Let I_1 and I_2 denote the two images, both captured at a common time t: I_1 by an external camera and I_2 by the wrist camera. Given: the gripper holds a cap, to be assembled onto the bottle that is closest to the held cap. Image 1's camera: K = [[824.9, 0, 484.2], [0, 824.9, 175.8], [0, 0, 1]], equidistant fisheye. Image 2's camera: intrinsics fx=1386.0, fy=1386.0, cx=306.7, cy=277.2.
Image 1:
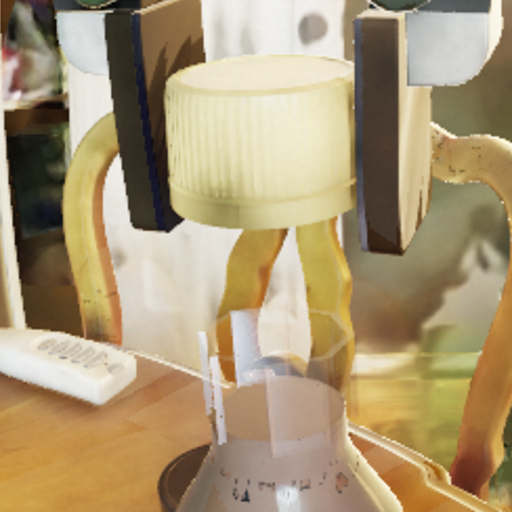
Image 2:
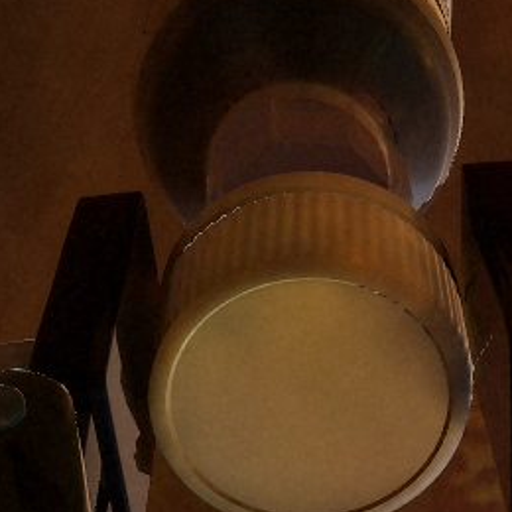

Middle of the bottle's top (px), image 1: (276, 333)
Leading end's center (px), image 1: (270, 191)
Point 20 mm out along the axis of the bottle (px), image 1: (271, 223)
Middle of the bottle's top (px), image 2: (307, 230)
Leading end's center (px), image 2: (308, 310)
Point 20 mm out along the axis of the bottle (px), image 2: (308, 291)
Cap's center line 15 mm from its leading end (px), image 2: (311, 383)
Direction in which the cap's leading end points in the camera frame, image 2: [-0.01, -0.47, 0.88]
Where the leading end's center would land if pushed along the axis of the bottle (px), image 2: (306, 231)
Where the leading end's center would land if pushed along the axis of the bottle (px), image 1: (275, 333)
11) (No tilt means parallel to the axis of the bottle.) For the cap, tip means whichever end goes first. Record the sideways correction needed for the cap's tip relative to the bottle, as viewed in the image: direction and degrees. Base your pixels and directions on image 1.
Left, 2°
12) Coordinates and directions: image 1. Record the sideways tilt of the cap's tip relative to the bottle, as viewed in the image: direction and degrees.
Right, 2°
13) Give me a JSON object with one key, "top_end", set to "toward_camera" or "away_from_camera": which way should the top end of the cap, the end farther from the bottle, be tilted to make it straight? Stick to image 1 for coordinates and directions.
{"top_end": "away_from_camera"}
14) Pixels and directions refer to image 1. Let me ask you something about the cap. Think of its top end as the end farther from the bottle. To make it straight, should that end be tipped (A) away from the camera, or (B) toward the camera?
A
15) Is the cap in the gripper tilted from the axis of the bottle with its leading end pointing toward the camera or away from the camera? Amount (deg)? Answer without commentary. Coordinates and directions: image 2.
6° toward
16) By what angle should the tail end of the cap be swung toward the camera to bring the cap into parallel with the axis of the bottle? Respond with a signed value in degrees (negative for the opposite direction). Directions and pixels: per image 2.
6
